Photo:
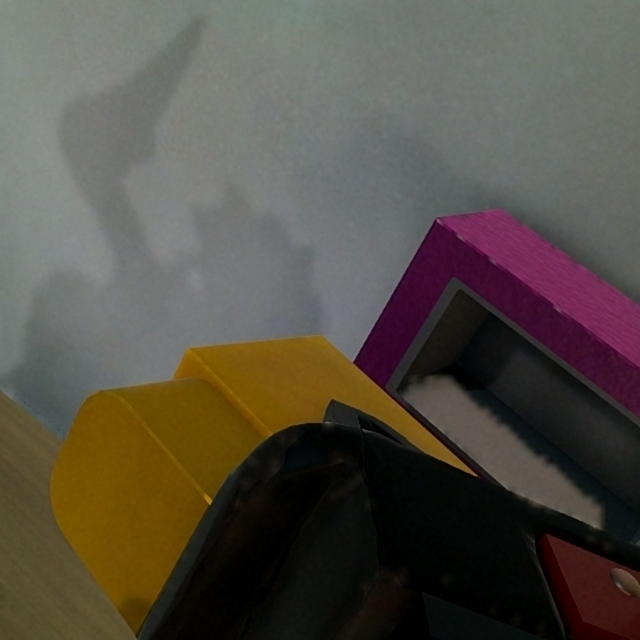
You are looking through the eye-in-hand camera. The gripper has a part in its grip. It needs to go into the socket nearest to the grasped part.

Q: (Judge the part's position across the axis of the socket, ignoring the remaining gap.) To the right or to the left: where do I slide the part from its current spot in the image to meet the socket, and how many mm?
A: To the right, 13.2 mm
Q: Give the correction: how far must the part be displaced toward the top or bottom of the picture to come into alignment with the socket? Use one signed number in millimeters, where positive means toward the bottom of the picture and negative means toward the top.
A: -3.8 mm
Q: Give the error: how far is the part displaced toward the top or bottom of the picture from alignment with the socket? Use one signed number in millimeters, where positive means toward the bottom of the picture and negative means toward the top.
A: +3.8 mm
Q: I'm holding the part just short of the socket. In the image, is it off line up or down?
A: down
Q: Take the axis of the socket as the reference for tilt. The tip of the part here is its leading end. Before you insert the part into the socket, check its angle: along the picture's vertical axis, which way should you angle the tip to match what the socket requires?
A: Up
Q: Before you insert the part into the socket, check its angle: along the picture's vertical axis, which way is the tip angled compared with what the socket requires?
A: Down
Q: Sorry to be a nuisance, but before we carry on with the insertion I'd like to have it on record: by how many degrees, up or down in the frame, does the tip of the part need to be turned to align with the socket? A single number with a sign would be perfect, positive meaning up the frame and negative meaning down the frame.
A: +7°
